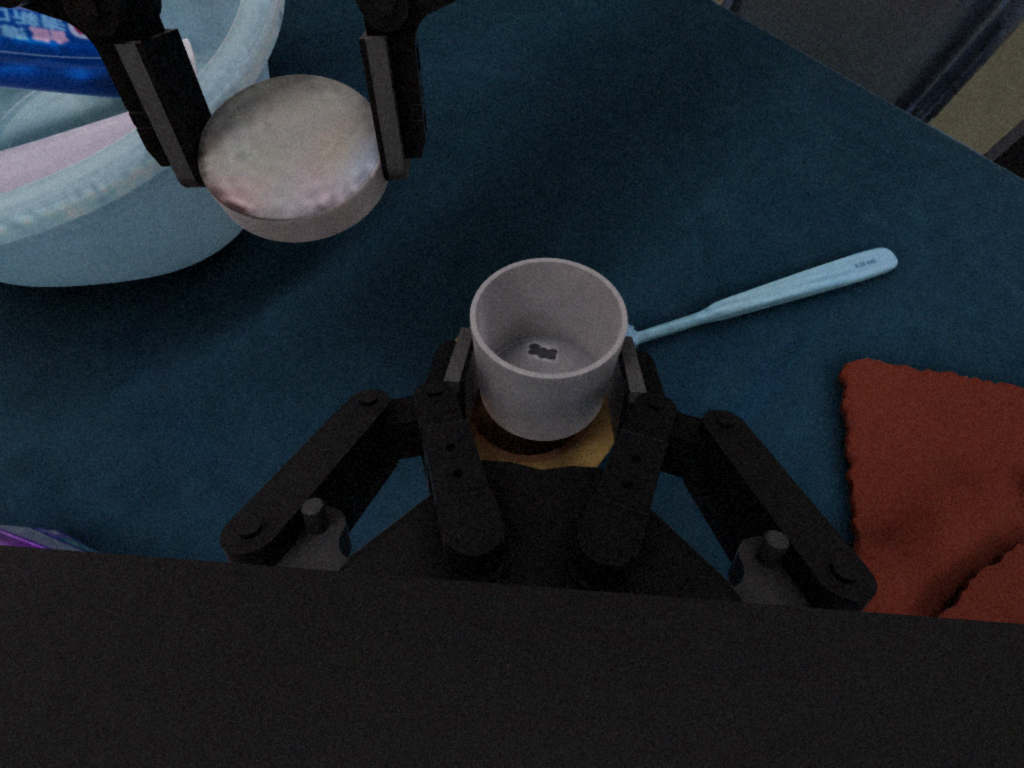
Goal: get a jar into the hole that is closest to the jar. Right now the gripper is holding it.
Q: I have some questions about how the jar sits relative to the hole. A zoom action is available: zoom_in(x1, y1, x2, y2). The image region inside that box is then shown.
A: zoom_in(370, 270, 670, 570)
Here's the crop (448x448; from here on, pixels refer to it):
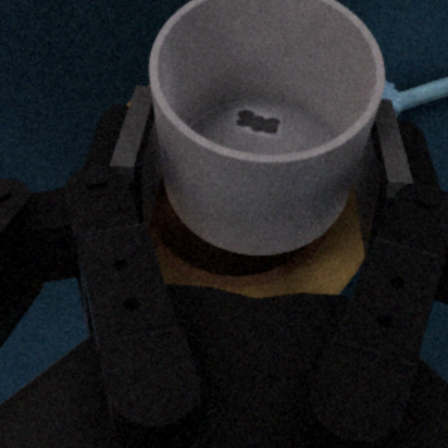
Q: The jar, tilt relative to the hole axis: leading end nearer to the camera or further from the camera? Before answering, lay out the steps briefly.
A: If it were straight, the jar would be seen about 21° from end-on
It's seen about 33° from end-on
Its top leans 33 - 21 = 12° further from the camera, so its leading end points nearer to the camera
So: Nearer
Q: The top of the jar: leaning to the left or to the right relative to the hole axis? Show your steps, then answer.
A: Leading end at (256, 176)
30 mm back along its center line: (262, 105)
If it were straight, that would be at (264, 128)
The difference has a component of 3.9 px to the left
At about 4.4 px/mm, that's 3.9 / 4.4 = 0.9 mm
Its top leans asin(0.9 / 30) = 2° that way, so its leading end points to the right
So: Left
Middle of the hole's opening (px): (235, 185)
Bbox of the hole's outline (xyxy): [142, 102, 327, 276]
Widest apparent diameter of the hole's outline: 185 px
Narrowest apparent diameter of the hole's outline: 173 px
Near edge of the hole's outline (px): (223, 275)
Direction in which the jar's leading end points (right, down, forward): [0.00, 0.54, 0.84]
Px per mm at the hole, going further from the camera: 3.4
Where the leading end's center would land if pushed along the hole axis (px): (254, 186)
